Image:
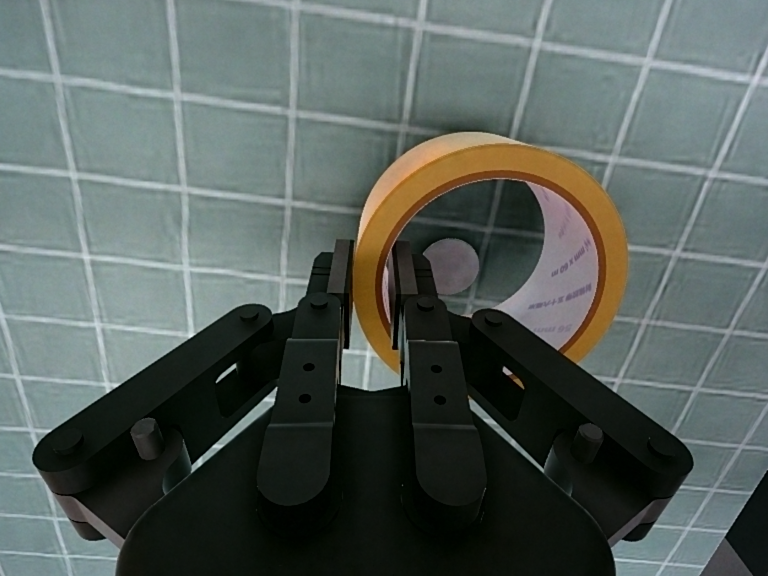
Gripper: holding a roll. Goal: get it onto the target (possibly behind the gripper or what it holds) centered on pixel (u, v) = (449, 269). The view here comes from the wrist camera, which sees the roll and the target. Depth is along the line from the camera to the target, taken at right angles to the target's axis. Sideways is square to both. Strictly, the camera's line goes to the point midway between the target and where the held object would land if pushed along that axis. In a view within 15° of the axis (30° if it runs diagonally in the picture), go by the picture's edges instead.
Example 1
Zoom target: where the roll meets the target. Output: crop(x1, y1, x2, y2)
crop(300, 140, 590, 430)
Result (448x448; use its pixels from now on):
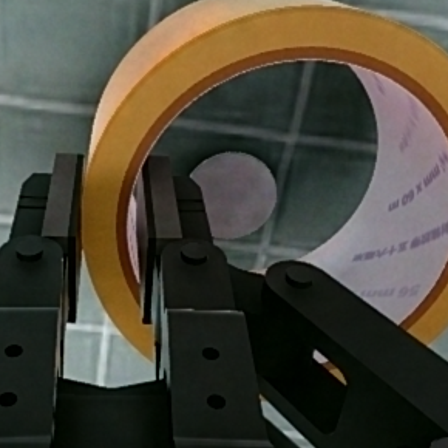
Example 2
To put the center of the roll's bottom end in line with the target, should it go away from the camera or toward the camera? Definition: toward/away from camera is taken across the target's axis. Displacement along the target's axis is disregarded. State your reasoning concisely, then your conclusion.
Leading end at (251, 157), target at (231, 200)
Gap along the axis ≈ 3.2 mm
Pushed straight on, it lands at (249, 153)
Its miss has a component of 35.9 px toward the camera
Scale that way ≈ 3.01 px/mm
Offset = 35.9 / 3.01 = 11.9 mm
Final answer: away
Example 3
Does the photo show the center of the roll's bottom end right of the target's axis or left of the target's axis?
right
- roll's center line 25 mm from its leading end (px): (268, 185)
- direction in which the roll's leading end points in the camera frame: [-0.01, -0.38, 0.92]
